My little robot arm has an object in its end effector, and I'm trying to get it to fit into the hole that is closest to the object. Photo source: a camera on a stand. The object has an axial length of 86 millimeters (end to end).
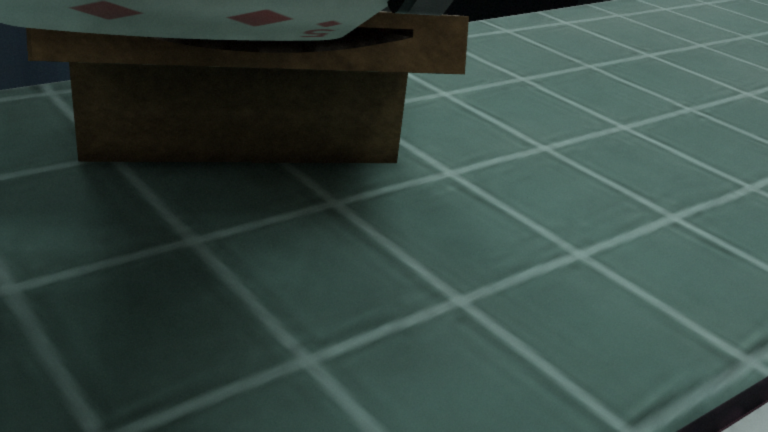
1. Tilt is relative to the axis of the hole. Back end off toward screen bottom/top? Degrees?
Toward screen top, 11°
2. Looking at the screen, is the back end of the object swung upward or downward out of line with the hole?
upward
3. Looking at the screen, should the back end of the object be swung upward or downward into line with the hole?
downward
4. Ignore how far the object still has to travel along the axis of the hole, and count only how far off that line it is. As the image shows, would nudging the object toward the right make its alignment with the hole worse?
No
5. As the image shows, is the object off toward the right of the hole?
No
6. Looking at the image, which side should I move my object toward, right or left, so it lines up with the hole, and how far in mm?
Right, 15.1 mm
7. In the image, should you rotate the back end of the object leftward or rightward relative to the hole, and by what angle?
Leftward, 4°
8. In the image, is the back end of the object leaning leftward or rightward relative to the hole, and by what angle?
Rightward, 4°
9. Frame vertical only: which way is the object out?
Toward the top
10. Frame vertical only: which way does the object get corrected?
Toward the bottom
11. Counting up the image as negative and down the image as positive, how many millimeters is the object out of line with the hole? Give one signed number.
-1.3 mm
